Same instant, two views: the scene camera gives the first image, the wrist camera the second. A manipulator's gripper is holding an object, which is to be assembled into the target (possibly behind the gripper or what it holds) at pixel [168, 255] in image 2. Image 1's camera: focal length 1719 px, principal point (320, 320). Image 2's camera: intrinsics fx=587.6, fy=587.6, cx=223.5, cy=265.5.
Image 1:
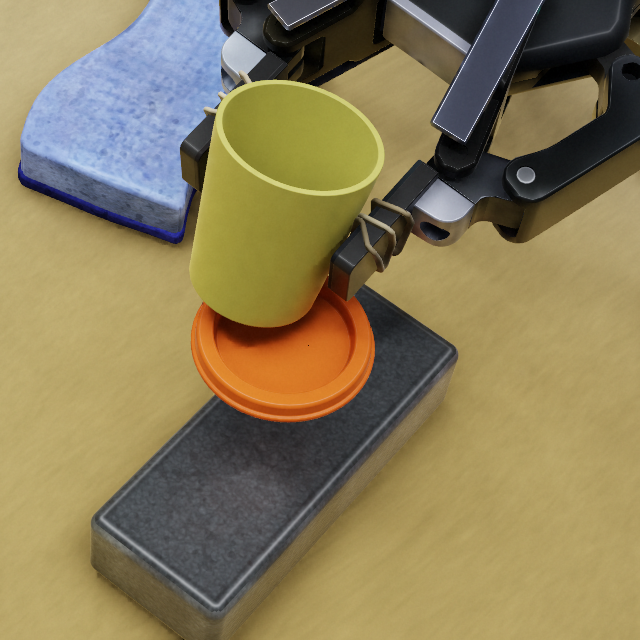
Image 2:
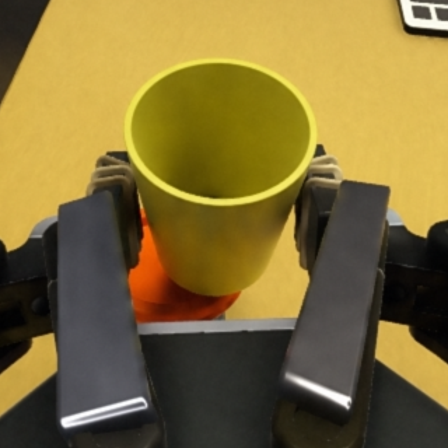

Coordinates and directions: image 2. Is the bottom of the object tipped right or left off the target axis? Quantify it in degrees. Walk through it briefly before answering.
Bottom at (214, 245)
50 mm back along its center line: (220, 136)
If it were straight, that would be at (222, 105)
The difference has a component of 3.0 px left
At about 4.1 px/mm, that's 3.0 / 4.1 = 0.7 mm
Its top leans asin(0.7 / 50) = 1° that way, so its bottom points right
=> Right, 1°
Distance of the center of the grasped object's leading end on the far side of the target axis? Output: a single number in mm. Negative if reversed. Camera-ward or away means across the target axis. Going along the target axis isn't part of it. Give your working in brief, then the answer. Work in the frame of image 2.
Image 2: bottom at (214, 245), target at (168, 255)
Image 1: bottom at (252, 281), target at (284, 332)
Let g be the gap along the axis, d the offset away from image 2's camera, and s the offset to the right in image 2
s ≈ 14.6 mm
In image 2 it looks 2.8 mm out along the axis: 0.69 g + 0.73 d - 0.04 s = 2.8
In image 1 it looks 12.4 mm out along the axis: 0.57 g - 0.71 d + 0.41 s = 12.4
Solving: g = 7.8 mm, d = -2.8 mm
=> -2.8
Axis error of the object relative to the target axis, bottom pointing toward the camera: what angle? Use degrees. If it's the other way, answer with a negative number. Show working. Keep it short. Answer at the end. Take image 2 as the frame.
If it were straight, the object would be seen about 44° from end-on
It's seen about 31° from end-on
Its top leans 44 - 31 = 13° toward the camera, so its bottom points away from the camera
=> -13
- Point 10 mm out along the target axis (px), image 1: (288, 311)
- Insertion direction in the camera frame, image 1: [-0.11, 0.57, 0.82]
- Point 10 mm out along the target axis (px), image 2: (167, 233)
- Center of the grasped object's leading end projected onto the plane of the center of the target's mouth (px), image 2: (213, 262)
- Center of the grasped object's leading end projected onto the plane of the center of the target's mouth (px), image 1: (249, 297)
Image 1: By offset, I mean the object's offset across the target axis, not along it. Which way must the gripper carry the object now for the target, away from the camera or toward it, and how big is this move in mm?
Toward the camera, 9.9 mm.
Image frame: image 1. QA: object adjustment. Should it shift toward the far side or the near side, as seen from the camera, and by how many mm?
Near side, 9.9 mm
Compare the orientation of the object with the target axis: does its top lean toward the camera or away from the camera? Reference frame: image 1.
Away
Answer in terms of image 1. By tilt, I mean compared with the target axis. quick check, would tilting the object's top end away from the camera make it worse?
yes
